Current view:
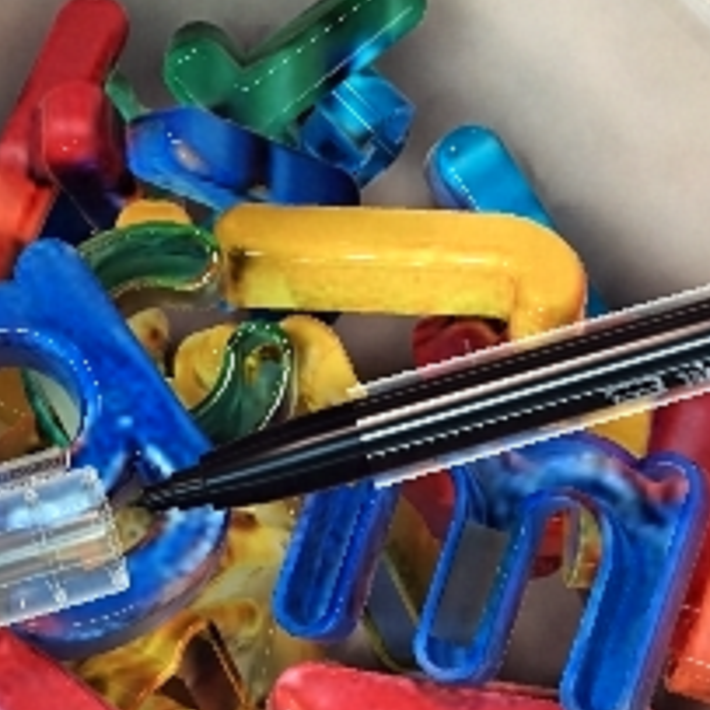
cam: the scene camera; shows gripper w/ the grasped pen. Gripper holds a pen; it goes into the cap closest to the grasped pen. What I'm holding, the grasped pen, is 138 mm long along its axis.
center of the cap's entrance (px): (110, 526)
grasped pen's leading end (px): (121, 508)
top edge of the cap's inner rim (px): (95, 477)
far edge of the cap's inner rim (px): (113, 525)
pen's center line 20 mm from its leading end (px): (364, 437)
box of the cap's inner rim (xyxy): [95, 478, 125, 575]
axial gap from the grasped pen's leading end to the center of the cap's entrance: 1.6 mm
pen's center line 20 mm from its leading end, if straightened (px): (364, 435)
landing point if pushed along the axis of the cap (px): (102, 513)
